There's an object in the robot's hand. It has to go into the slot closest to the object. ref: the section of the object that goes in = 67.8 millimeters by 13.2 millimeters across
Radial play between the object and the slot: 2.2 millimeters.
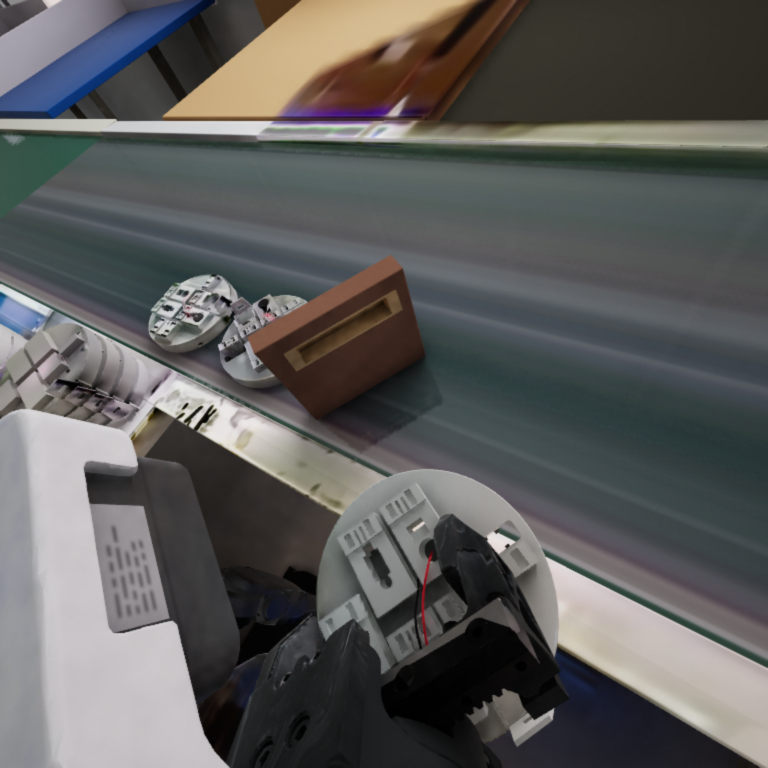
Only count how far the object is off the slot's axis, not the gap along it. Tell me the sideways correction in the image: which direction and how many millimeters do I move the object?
Right, 33 mm
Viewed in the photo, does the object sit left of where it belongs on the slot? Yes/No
Yes
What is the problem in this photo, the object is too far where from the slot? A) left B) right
A
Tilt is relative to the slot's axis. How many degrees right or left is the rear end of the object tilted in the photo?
3° right.
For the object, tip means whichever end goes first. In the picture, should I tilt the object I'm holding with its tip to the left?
No
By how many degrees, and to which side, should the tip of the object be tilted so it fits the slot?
3° to the right
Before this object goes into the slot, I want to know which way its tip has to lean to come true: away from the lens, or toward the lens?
Away from the lens
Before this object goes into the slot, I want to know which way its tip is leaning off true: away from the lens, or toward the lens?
Toward the lens
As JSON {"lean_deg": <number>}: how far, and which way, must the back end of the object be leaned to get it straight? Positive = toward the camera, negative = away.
{"lean_deg": 4}
